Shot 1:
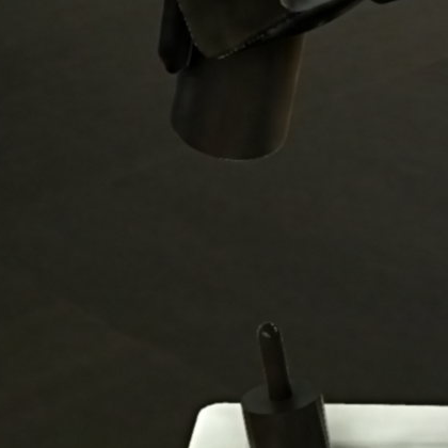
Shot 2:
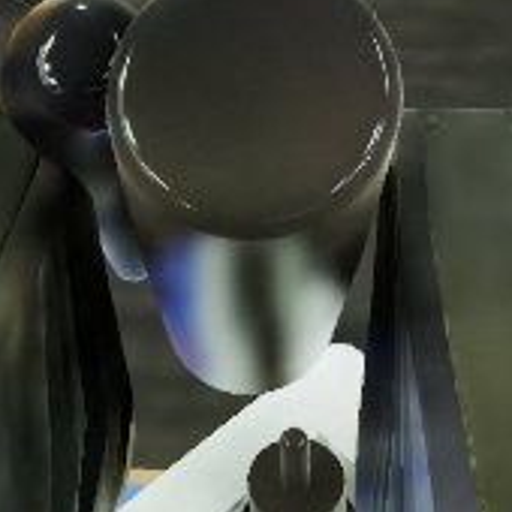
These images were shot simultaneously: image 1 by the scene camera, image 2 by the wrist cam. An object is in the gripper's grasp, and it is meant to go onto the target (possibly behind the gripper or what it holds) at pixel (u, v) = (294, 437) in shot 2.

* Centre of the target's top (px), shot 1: [268, 324]
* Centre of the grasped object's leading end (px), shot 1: [228, 127]
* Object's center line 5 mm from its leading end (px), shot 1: [234, 88]
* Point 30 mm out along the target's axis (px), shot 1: [264, 74]
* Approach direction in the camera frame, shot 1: [-0.03, 0.87, 0.50]
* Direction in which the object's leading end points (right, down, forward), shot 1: [-0.21, 0.76, 0.61]
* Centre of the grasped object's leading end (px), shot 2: [249, 310]
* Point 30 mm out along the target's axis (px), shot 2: [304, 303]
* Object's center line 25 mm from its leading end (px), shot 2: [249, 237]
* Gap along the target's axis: 24.5 mm
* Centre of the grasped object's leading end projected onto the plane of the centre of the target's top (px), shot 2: [251, 417]
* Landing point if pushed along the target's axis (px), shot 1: [232, 331]

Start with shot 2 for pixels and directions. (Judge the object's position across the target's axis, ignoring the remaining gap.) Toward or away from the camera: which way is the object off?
Away from the camera

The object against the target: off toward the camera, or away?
away

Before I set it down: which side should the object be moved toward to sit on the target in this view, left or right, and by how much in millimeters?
Right, 3.8 millimeters

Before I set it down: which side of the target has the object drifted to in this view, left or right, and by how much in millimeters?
Left, 3.8 millimeters

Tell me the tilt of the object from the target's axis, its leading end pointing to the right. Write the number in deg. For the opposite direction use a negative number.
-1

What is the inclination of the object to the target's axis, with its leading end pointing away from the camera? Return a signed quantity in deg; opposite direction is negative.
+13

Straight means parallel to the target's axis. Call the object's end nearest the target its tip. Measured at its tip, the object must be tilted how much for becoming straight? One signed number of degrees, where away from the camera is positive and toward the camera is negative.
-13°

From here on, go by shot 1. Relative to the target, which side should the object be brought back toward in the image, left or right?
Right

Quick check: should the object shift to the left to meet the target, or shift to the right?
It should shift to the right.
